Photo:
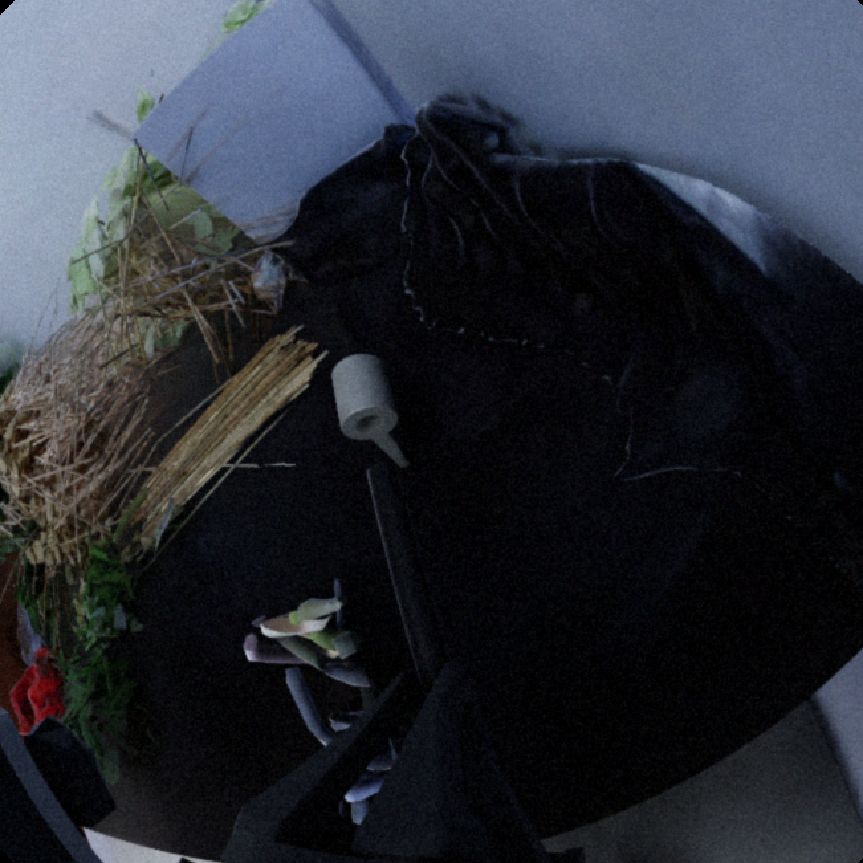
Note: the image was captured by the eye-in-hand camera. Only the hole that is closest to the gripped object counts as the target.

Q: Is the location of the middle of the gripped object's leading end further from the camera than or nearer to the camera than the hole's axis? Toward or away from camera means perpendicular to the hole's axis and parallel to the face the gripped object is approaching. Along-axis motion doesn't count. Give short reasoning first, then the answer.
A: Leading end at x=381, y=468, hole at x=370, y=424
Gap along the axis ≈ 23.6 mm
Pushed straight in, it lands at x=370, y=421
Its miss has a component of 2.5 px nearer to the camera
Scale that way ≈ 1.25 px/mm
Offset = 2.5 / 1.25 = 2.0 mm
Final answer: nearer
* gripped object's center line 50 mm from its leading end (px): x=411, y=587
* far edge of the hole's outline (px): x=371, y=431
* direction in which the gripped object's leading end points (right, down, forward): [-0.27, -0.82, 0.50]
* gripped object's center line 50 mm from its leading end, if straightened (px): x=412, y=587
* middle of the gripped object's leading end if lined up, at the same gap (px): x=381, y=470
